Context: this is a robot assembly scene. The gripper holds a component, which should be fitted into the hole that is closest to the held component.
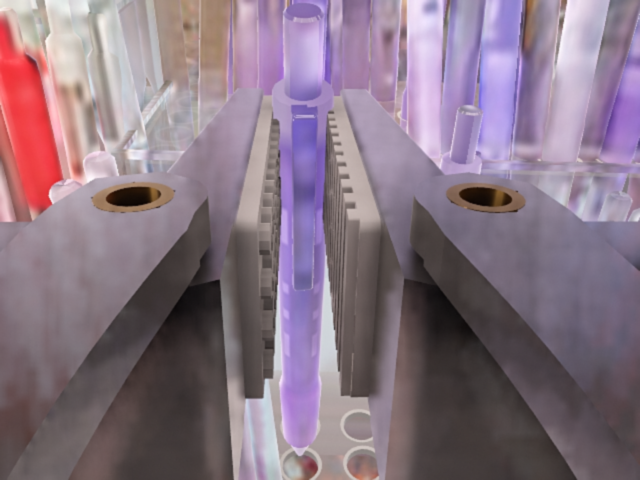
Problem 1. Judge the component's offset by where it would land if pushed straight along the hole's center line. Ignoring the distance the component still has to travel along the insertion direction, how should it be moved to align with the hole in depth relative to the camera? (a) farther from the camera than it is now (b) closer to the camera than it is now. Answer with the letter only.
b

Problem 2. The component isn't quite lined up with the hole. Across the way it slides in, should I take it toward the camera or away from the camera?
toward

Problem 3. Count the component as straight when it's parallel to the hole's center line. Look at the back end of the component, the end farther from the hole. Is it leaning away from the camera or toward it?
Toward it
